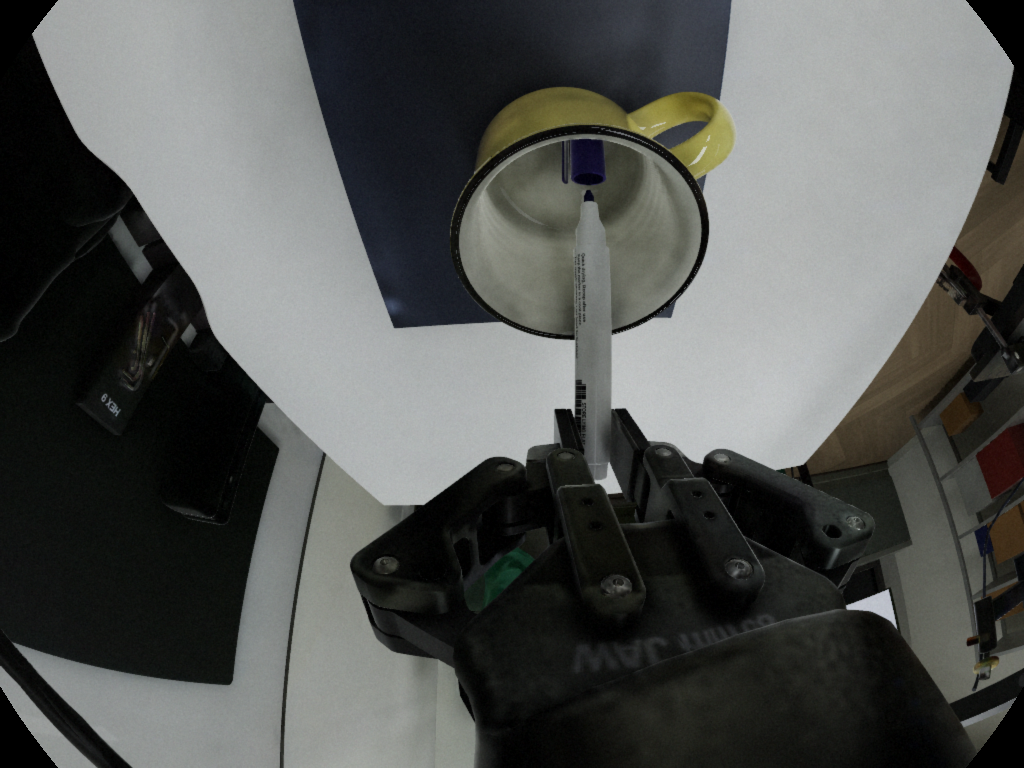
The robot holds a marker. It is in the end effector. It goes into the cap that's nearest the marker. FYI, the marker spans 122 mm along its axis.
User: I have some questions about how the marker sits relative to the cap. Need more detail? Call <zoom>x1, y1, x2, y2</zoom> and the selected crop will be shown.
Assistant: <zoom>530, 150, 630, 250</zoom>
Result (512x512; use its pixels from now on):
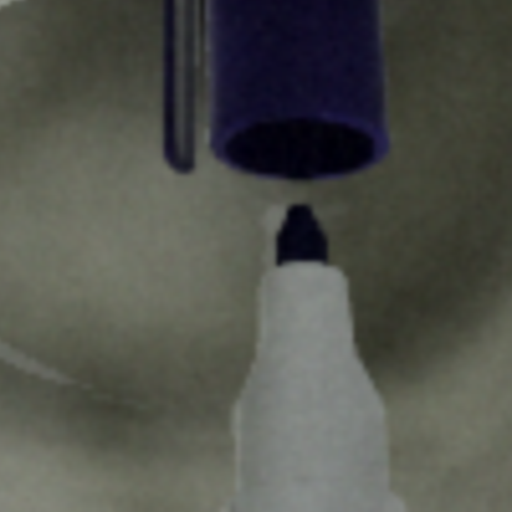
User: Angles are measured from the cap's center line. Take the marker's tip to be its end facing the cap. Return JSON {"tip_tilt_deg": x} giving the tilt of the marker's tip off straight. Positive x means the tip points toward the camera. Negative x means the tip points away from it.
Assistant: {"tip_tilt_deg": -6}
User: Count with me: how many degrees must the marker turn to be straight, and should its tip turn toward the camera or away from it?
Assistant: 6 degrees, toward the camera.
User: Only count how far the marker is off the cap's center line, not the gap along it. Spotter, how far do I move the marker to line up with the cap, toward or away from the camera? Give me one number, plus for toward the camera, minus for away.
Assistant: -1.9 mm
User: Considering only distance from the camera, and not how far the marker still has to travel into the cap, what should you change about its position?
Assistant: Move it farther from the camera
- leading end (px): [299, 204]
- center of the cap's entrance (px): [300, 149]
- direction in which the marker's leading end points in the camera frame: [0.01, -1.00, 0.02]
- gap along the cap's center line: 6.1 mm
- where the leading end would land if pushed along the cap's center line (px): [296, 140]
